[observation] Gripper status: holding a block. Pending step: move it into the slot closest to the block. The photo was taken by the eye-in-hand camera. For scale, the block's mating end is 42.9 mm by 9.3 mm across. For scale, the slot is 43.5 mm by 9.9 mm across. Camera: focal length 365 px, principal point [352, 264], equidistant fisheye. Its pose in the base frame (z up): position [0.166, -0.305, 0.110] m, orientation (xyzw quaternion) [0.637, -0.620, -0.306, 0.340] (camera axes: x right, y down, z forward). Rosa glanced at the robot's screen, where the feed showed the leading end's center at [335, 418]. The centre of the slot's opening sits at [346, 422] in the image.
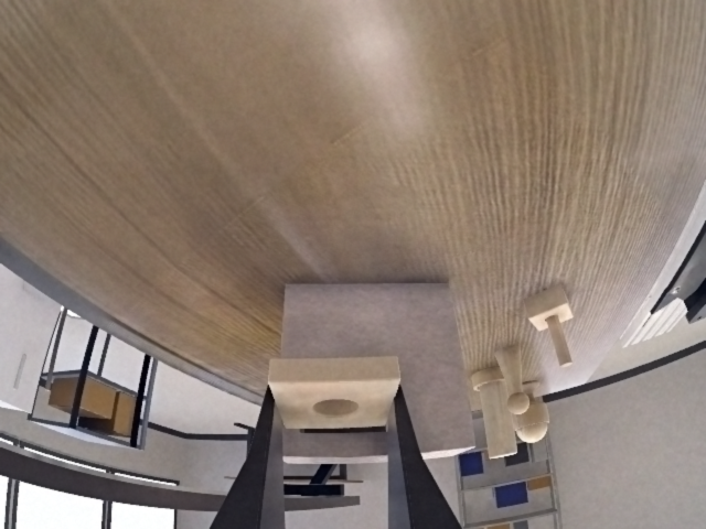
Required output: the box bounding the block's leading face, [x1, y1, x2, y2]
[285, 407, 385, 429]
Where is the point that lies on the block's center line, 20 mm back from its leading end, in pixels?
[335, 400]
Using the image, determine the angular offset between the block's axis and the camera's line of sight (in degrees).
21
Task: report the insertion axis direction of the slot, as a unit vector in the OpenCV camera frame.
[-0.04, 0.58, 0.81]
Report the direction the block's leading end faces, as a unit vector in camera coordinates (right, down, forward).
[-0.04, 0.71, 0.71]
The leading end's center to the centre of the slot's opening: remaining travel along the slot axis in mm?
Unclear when looking along the axis: probably 0 to 18 mm. A side view would settle it.
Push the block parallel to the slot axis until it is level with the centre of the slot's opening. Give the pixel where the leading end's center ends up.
[335, 424]
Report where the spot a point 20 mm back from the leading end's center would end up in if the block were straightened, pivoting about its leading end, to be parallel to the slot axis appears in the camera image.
[335, 408]
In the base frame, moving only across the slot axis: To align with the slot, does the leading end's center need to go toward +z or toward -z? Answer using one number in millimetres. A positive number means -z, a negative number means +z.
0.8
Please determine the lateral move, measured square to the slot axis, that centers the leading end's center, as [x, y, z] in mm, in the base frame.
[0.0, -5.3, -0.8]
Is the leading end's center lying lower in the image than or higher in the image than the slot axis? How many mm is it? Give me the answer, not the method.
1.0 mm lower
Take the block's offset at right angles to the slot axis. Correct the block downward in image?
No
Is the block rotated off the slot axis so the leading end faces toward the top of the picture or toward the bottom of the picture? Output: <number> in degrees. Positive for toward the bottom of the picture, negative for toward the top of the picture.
9
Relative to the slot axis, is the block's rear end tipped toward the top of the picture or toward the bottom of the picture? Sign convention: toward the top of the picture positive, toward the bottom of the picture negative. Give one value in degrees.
9
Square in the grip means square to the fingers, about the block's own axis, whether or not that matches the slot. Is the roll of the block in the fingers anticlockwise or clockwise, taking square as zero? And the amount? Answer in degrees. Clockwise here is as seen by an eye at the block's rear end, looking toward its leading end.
2 deg anticlockwise
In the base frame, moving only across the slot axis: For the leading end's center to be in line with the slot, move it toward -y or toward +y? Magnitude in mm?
5.3 mm -y
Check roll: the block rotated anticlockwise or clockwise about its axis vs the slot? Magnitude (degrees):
1 deg anticlockwise
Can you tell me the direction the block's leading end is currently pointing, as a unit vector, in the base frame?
[-0.99, 0.01, 0.16]
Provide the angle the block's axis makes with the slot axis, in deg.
9
